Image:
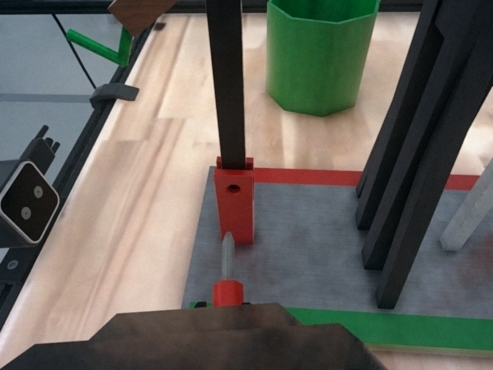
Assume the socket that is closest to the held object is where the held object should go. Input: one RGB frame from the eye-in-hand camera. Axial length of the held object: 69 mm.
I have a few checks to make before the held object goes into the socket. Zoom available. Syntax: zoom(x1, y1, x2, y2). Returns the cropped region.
zoom(160, 170, 280, 290)
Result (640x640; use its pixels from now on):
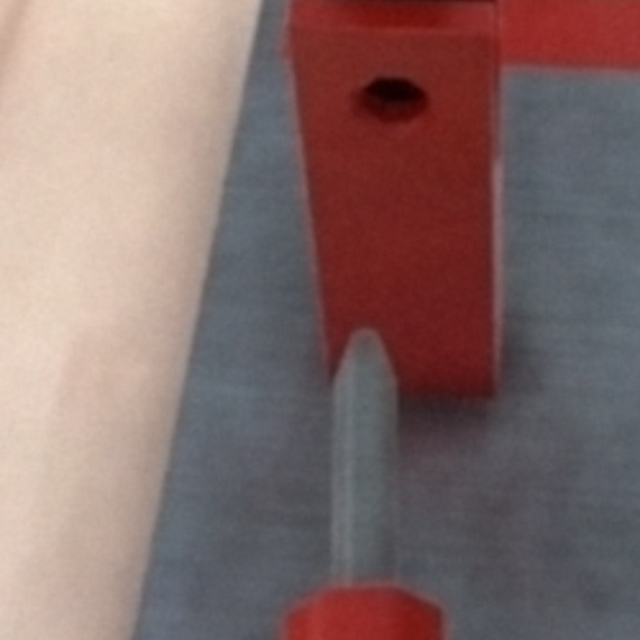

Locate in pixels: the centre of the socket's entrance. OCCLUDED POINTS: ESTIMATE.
(393, 106)

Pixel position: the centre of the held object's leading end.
(365, 334)

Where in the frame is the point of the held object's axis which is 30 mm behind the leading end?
(365, 596)

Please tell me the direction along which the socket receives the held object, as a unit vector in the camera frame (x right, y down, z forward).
[0.07, -0.73, 0.68]

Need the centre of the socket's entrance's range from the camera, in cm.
21.0 cm

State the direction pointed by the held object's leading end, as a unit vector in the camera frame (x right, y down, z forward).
[-0.04, -0.69, 0.72]

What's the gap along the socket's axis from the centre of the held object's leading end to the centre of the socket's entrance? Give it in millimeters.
28.3 mm

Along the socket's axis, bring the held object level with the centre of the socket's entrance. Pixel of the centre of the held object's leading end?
(391, 125)

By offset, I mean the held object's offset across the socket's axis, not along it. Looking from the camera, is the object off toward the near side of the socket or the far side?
Far side

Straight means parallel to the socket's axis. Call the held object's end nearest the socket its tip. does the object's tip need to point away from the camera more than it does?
no

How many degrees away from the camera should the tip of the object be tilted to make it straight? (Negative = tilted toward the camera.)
-4.2°

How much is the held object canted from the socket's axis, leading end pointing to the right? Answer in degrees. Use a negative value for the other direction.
-5.7
